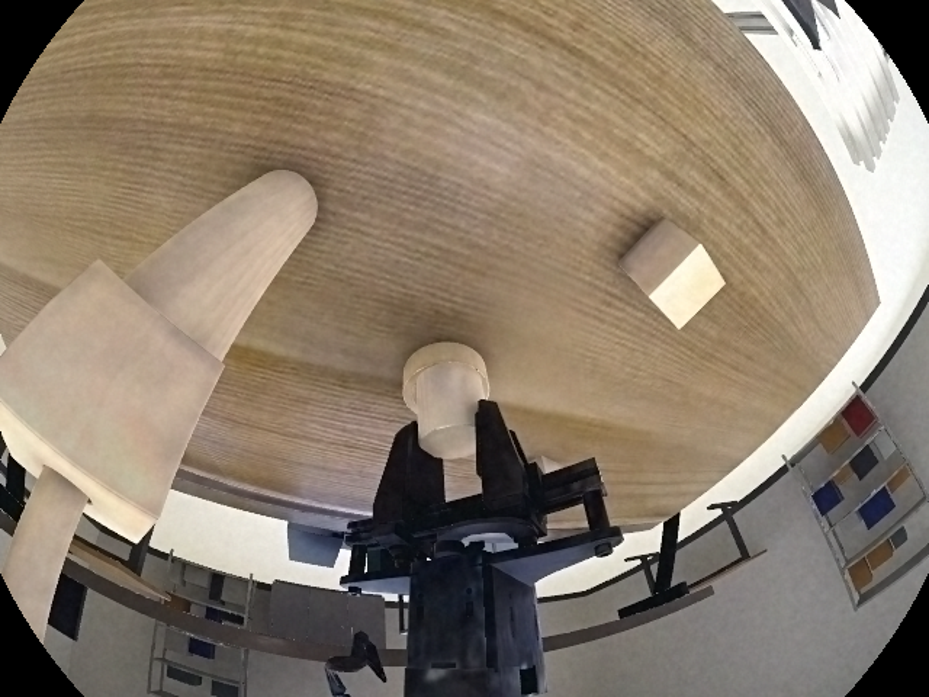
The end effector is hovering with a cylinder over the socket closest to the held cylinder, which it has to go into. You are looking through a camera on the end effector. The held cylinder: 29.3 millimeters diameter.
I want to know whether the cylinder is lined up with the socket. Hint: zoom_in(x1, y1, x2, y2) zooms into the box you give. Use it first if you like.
zoom_in(360, 310, 560, 510)
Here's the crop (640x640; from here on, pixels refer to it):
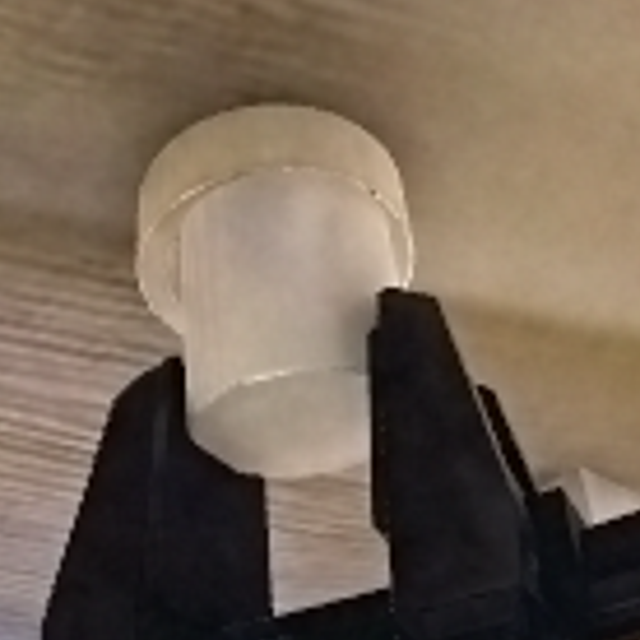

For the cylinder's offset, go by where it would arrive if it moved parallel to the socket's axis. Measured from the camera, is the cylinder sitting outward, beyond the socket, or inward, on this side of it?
Inward

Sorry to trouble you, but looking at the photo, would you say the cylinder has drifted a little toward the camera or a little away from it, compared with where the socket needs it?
toward

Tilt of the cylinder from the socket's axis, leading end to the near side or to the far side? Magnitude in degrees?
8° to the near side

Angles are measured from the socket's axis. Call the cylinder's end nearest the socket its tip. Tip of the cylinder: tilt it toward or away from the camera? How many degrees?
Away, 8°

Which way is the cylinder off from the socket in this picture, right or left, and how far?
Right, 1.5 mm

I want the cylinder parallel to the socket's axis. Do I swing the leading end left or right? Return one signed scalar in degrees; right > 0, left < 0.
1

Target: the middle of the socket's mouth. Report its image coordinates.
[276, 273]

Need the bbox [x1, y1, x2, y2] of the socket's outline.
[166, 193, 384, 342]

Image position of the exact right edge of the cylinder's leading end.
[386, 225]

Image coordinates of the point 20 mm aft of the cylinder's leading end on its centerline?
[297, 356]

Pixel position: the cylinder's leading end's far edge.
[288, 293]

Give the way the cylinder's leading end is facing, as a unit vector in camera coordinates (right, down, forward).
[-0.11, -0.73, 0.67]

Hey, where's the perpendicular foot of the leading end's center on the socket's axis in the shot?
[277, 288]

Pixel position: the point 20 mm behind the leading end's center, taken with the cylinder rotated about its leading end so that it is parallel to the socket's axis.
[293, 345]

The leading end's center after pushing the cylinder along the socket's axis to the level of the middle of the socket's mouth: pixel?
[282, 219]
